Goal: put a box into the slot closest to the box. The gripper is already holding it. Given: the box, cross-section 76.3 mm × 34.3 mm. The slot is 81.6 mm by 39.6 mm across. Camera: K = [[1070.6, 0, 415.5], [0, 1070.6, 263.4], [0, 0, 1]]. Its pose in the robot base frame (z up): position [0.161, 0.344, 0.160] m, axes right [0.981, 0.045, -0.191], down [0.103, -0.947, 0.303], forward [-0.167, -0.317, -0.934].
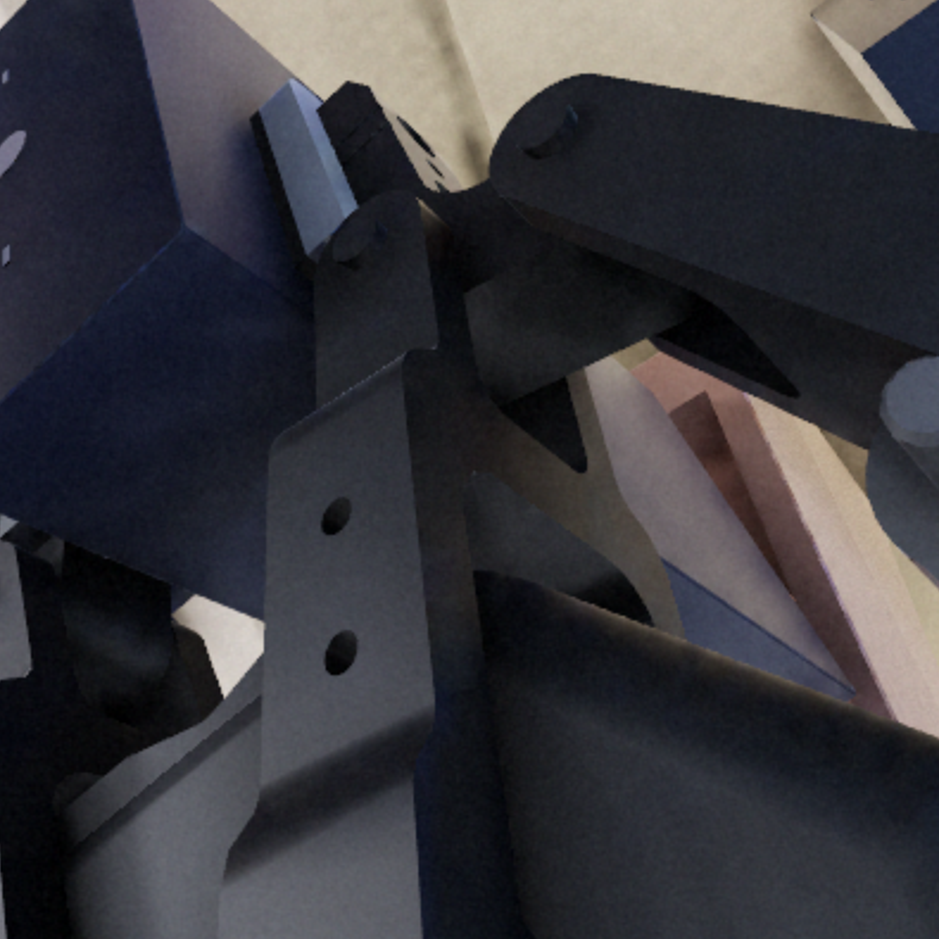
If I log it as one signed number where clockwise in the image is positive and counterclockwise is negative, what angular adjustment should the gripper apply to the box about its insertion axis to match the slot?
9°
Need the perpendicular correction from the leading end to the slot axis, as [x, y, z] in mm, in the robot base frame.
[-1.3, 0.1, -1.9]
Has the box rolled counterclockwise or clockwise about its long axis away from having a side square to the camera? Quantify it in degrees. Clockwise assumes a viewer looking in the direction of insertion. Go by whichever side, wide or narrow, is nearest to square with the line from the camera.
Clockwise, 23°
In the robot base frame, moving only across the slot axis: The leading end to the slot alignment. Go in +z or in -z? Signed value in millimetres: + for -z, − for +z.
+1.9
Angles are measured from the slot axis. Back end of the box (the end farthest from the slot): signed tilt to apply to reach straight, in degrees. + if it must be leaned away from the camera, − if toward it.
7°
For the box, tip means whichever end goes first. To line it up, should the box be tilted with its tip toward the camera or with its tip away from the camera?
Tilt it 7° with its tip toward the camera.
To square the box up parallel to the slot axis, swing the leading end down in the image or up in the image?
Down
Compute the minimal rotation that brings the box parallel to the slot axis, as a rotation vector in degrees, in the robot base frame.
[-5, -6, 2]
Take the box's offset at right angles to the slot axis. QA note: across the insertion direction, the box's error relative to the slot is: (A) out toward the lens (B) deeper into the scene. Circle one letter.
A
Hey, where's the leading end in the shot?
[672, 573]
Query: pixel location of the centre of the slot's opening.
[683, 580]
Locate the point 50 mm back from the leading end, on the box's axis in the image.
[538, 481]
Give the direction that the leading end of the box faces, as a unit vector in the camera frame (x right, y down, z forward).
[0.61, 0.49, 0.62]
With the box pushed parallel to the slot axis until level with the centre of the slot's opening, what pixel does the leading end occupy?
[690, 586]
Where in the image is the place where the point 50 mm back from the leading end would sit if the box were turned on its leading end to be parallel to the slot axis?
[521, 457]
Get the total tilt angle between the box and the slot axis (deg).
8°
